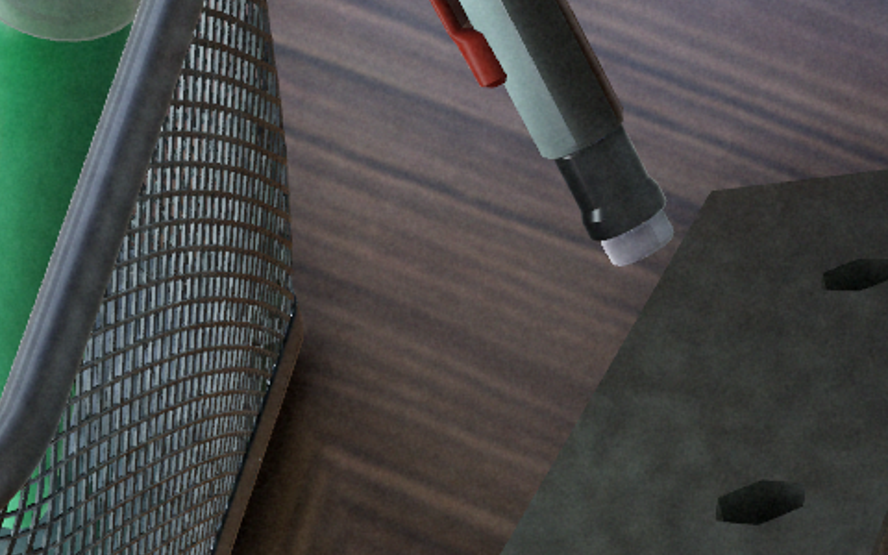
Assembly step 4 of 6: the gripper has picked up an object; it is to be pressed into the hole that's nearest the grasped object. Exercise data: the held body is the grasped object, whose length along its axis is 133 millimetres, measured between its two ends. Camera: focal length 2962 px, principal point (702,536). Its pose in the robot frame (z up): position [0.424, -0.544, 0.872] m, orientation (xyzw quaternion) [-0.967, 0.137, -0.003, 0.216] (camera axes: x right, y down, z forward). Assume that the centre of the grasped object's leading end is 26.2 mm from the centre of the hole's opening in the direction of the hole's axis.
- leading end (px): (645,251)
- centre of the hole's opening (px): (760,502)
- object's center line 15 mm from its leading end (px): (568,105)
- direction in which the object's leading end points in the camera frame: [0.45, 0.84, 0.29]
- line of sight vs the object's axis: 78°
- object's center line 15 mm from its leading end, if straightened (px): (608,96)
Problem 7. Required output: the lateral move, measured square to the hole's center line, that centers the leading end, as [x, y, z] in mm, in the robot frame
[4.9, -2.1, 1.8]
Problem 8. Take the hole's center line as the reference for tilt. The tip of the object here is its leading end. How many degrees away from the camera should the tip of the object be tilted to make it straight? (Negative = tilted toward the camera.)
8°
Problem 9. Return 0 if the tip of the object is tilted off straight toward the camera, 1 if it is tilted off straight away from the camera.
0
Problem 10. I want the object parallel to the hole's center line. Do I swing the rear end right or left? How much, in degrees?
14° right
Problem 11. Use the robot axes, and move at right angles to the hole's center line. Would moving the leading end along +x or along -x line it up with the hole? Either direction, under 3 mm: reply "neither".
+x
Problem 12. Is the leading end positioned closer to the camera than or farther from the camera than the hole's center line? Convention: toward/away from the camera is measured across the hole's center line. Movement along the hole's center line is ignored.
farther
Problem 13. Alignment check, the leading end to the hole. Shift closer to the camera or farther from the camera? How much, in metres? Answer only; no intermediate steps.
0.0023 m closer
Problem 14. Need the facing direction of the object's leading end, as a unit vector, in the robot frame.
[0.23, -0.73, -0.64]
